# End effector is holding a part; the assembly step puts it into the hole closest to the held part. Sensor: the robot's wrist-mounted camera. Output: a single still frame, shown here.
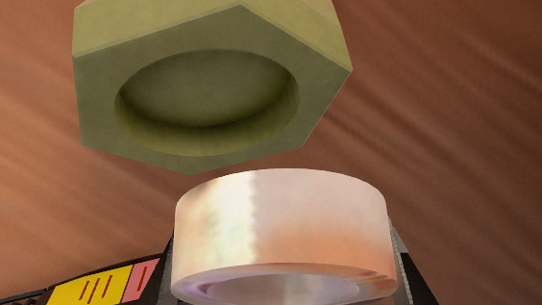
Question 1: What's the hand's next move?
Swing the part's tail end 6.6 degrees right, pivoting on its leading end. Move the part 14.3 mm left. Then push it straight in.
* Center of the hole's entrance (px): (208, 111)
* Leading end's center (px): (278, 214)
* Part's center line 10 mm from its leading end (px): (280, 254)
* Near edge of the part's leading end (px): (279, 168)
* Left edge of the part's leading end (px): (177, 216)
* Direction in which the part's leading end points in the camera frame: [0.01, -0.89, 0.46]
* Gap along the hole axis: 32.3 mm
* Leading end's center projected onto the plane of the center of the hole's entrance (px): (260, 103)
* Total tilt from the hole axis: 6.6 degrees
